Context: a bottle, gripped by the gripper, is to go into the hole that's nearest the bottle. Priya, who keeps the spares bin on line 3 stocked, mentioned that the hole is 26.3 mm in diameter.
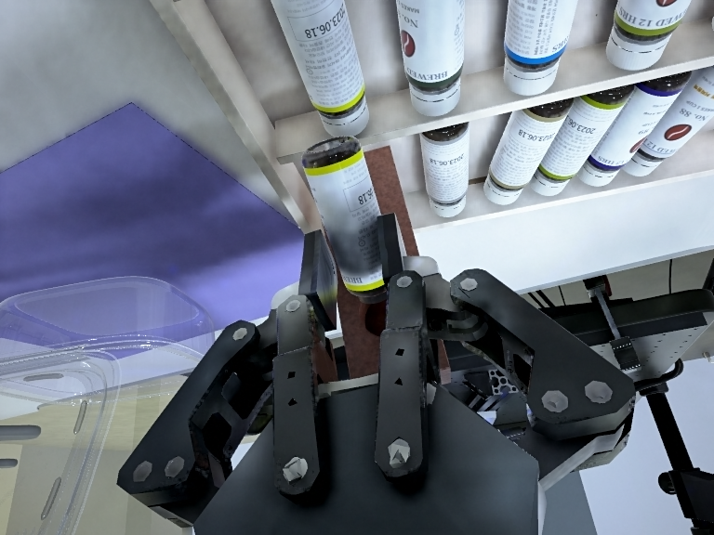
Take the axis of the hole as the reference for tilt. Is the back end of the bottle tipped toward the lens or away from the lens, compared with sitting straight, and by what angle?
Away from the lens, 36°
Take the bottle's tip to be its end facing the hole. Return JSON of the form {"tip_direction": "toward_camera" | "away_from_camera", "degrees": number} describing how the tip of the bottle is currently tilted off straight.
{"tip_direction": "toward_camera", "degrees": 36}
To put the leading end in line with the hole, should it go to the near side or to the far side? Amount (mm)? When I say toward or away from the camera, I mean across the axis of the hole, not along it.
near side, 5.9 mm
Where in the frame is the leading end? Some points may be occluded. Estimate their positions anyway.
(376, 293)
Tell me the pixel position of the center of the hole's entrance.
(387, 309)
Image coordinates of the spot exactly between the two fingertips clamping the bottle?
(357, 240)
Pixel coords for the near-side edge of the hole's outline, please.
(398, 335)
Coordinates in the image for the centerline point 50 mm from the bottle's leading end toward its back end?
(342, 190)
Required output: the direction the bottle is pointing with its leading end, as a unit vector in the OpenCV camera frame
[0.28, 0.84, 0.46]
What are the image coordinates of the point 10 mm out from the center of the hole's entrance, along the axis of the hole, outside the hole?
(384, 302)
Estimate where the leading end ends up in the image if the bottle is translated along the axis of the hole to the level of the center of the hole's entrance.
(378, 299)
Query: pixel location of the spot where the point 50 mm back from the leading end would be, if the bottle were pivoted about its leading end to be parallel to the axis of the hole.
(354, 243)
